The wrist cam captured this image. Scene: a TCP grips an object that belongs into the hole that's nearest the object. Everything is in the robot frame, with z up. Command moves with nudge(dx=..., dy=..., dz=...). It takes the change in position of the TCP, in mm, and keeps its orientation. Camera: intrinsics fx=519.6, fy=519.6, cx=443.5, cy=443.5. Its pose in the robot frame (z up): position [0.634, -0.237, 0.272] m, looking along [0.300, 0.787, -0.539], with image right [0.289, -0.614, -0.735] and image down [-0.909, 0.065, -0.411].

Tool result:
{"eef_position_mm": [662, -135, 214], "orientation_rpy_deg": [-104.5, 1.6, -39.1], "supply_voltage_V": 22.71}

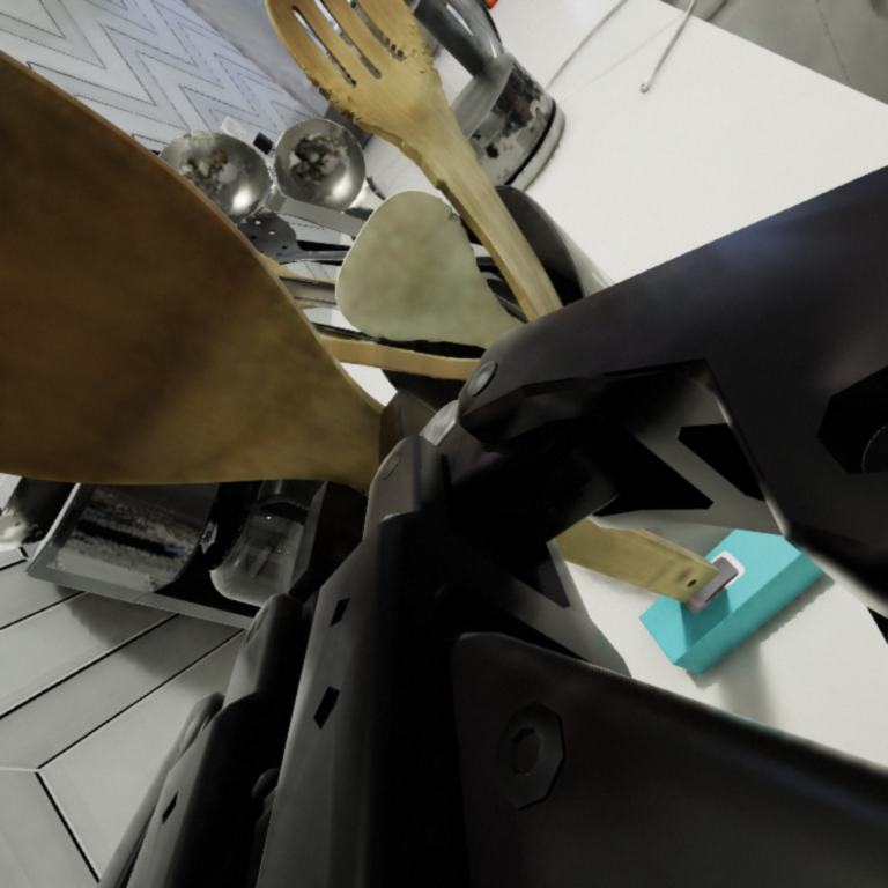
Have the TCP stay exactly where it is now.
nudge(dx=0, dy=0, dz=0)
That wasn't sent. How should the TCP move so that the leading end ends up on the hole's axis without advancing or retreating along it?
nudge(dx=1, dy=-5, dz=0)
